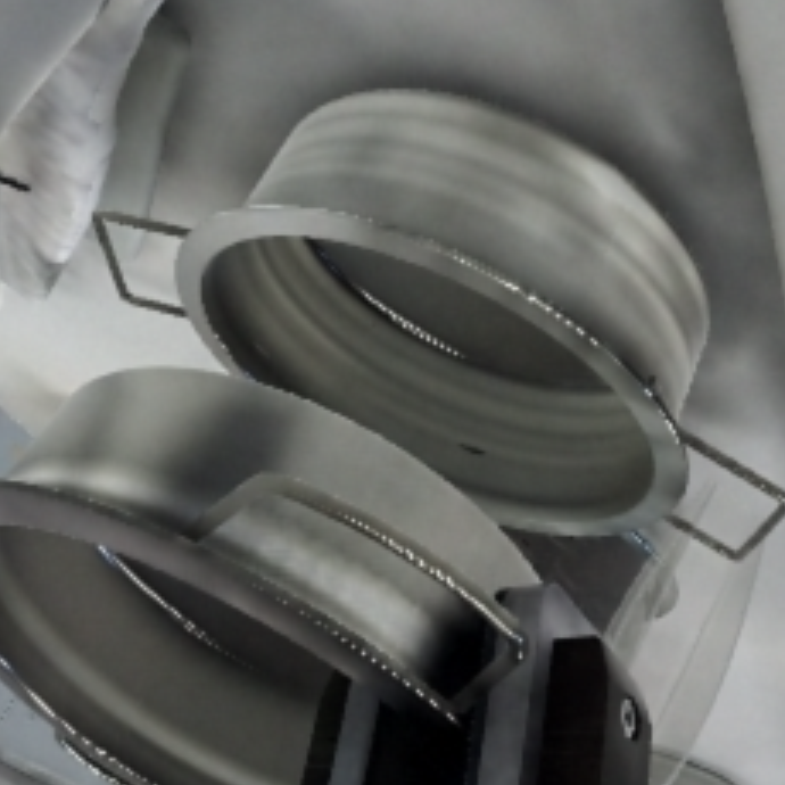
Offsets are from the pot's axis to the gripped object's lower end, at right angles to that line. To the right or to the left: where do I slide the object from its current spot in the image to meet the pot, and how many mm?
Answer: To the right, 5 mm

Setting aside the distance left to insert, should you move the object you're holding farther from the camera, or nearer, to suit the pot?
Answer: Farther

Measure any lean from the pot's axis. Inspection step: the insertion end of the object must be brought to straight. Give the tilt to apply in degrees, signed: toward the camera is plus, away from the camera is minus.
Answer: 14.5°

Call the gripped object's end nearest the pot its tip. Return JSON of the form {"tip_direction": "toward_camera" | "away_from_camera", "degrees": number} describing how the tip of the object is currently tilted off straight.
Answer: {"tip_direction": "away_from_camera", "degrees": 14.5}
